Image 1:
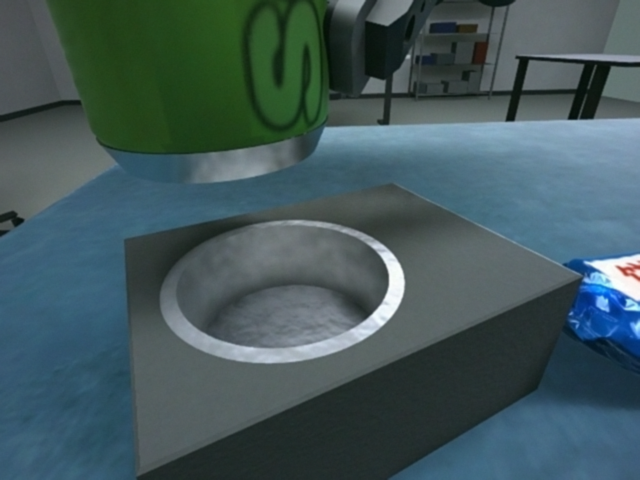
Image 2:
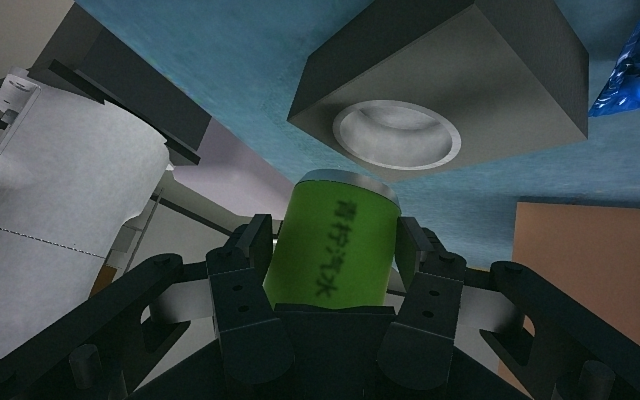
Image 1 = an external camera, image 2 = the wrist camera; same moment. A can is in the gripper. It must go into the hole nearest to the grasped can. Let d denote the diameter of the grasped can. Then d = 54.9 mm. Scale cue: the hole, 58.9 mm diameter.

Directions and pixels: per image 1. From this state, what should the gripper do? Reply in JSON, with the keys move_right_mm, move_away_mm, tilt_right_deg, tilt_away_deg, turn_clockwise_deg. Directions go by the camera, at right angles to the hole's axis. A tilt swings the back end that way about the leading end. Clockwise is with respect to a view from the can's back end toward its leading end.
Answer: {"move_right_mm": 12.5, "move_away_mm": -9.9, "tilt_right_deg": 1, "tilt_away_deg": 2, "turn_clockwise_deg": 0}
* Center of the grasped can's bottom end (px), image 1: [223, 148]
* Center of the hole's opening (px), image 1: [284, 271]
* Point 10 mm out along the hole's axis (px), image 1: [282, 240]
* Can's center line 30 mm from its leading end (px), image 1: [199, 10]
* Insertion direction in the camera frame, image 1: [0.02, 0.87, 0.48]
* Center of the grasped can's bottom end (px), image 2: [349, 190]
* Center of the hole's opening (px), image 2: [393, 140]
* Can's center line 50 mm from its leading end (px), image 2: [324, 288]
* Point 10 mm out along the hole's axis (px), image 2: [390, 156]
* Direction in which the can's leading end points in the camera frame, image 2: [0.26, -0.92, 0.28]
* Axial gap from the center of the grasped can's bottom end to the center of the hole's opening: 34 mm
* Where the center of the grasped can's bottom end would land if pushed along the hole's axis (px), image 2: [364, 133]
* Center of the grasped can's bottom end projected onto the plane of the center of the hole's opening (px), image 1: [240, 258]
